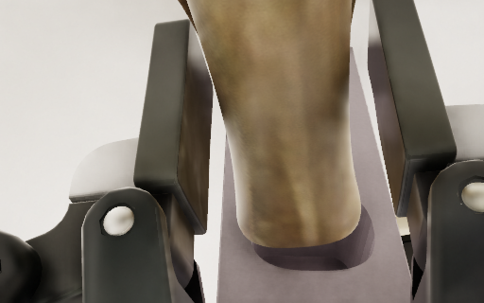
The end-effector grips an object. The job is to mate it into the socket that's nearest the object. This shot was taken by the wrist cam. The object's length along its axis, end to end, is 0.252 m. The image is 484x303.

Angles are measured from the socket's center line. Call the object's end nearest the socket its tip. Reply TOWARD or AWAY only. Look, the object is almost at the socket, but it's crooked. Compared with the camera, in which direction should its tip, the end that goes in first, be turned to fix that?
TOWARD

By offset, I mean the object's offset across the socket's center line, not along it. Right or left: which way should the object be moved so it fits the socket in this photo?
right

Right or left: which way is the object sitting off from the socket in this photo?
left

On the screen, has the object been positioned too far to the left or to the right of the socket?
It has been positioned too far to the left.

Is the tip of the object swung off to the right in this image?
Yes.

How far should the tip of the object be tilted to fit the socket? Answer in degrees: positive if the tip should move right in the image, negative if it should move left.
-7°

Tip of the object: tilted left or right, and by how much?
Right by 7°
